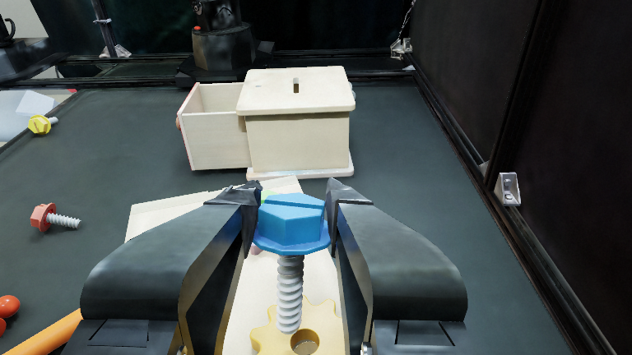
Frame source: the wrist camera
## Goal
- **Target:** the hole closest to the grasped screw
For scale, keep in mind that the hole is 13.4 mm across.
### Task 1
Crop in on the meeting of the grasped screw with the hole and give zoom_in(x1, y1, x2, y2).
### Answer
zoom_in(210, 185, 380, 355)
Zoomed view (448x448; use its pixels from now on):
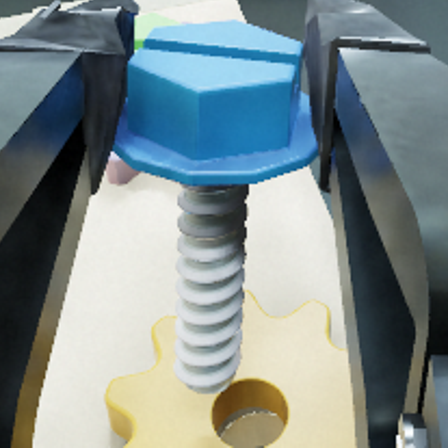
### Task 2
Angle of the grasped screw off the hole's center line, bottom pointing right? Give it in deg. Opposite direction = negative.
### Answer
-6
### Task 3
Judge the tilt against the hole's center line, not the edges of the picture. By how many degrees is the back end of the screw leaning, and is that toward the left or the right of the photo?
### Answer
6°, toward the right.
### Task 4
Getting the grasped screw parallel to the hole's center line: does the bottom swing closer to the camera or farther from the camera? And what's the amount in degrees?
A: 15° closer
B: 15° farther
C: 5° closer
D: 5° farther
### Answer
B
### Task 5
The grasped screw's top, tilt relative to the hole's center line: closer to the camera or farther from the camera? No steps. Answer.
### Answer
Farther
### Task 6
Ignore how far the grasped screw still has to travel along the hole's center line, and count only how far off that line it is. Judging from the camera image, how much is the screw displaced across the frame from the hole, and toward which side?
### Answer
6.7 mm toward the left
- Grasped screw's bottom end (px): [207, 371]
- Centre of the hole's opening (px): [249, 413]
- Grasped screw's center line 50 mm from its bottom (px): [216, 105]
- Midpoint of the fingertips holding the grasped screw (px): [225, 5]
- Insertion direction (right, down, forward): [0.03, 0.82, 0.57]
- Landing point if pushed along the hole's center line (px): [212, 414]
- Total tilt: 16°
